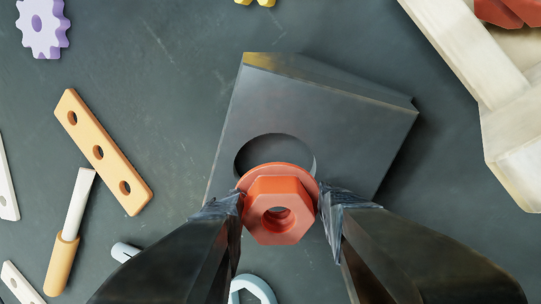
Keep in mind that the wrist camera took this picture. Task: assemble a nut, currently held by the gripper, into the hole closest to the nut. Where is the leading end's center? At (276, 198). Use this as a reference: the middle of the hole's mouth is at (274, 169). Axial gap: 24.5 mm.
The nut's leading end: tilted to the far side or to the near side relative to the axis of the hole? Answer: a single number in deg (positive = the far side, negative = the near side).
1
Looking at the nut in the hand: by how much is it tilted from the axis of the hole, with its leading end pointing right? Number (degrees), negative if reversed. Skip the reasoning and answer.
0
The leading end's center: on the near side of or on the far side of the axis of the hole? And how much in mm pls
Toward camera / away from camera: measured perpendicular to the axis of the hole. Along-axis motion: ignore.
2.4 mm to the near side
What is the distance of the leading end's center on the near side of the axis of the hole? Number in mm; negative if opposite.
2.4
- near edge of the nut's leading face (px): (273, 161)
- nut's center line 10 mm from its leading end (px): (277, 214)
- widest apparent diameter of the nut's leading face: 87 px
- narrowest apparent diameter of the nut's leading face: 70 px
